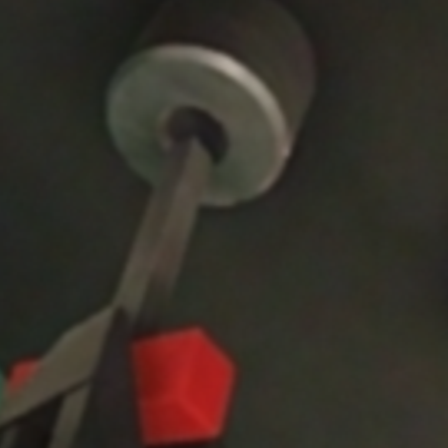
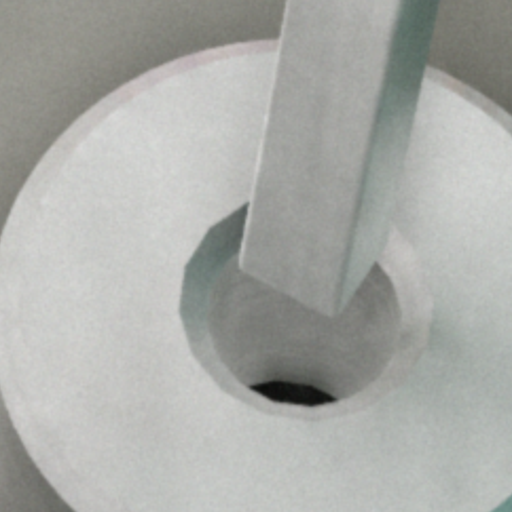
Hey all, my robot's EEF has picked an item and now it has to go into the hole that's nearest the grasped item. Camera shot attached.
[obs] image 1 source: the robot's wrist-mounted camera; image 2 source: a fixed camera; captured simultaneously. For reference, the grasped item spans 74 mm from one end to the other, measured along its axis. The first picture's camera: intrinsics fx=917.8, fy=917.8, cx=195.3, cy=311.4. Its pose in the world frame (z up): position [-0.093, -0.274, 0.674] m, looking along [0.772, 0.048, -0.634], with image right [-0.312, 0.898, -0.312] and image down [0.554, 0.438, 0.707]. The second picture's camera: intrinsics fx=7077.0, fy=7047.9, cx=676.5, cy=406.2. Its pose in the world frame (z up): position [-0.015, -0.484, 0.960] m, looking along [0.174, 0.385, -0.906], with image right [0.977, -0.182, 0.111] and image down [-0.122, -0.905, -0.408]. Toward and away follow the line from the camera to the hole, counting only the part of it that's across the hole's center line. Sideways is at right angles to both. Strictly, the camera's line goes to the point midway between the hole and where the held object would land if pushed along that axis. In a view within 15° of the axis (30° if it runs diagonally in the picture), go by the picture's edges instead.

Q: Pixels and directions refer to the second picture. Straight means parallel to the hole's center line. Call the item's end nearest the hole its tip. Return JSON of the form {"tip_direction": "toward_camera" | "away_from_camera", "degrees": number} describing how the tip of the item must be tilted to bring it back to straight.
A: {"tip_direction": "away_from_camera", "degrees": 7.5}

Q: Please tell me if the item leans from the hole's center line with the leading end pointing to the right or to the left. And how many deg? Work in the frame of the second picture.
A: left, 1.5°

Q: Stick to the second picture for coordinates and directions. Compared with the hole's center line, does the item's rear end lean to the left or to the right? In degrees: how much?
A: right, 1.5°

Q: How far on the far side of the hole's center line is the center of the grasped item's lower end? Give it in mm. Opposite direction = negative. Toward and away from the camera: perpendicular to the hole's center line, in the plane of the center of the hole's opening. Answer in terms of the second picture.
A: 1.6

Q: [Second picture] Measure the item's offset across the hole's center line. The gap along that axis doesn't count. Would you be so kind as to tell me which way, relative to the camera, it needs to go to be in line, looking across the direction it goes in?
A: Toward the camera
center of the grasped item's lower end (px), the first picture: [191, 151]
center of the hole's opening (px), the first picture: [191, 135]
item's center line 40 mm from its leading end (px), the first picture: [146, 288]
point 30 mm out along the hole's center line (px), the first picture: [146, 220]
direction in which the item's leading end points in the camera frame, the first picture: [0.22, -0.79, 0.57]
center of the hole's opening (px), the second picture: [306, 305]
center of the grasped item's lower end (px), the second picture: [312, 257]
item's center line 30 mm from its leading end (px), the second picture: [361, 13]
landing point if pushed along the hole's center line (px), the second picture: [307, 285]
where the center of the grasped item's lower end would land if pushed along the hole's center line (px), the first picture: [197, 140]
